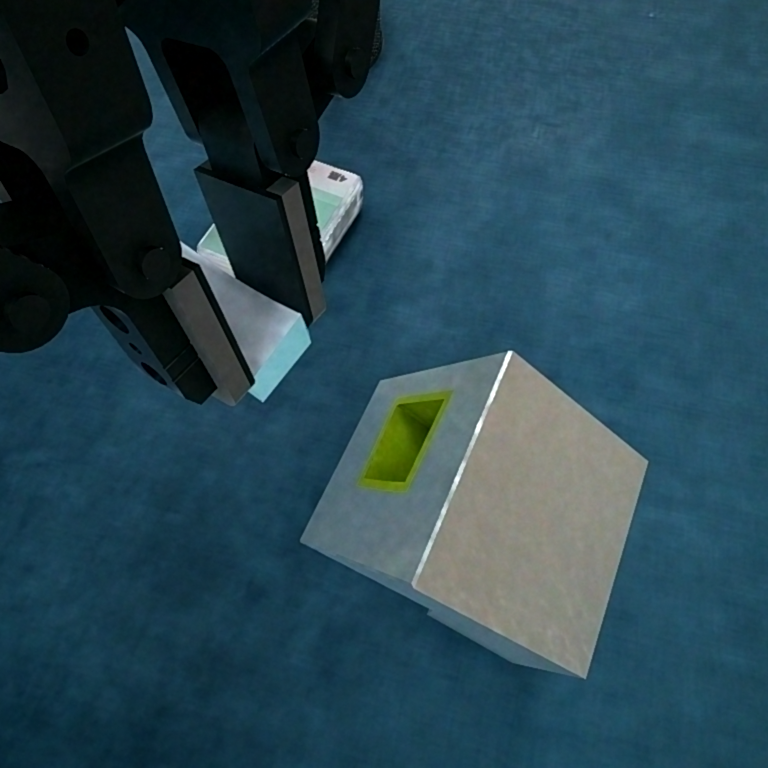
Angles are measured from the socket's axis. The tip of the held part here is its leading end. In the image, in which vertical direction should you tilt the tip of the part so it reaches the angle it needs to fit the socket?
Up
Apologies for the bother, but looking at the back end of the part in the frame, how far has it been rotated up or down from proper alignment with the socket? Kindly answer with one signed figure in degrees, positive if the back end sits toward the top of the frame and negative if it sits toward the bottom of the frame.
+2°
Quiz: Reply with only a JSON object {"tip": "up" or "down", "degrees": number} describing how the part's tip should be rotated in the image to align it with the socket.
{"tip": "up", "degrees": 2}
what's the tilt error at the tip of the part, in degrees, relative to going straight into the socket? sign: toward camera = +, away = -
+23°
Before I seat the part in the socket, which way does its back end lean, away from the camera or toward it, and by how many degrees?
Away from the camera, by 23 degrees.
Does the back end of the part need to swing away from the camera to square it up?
No
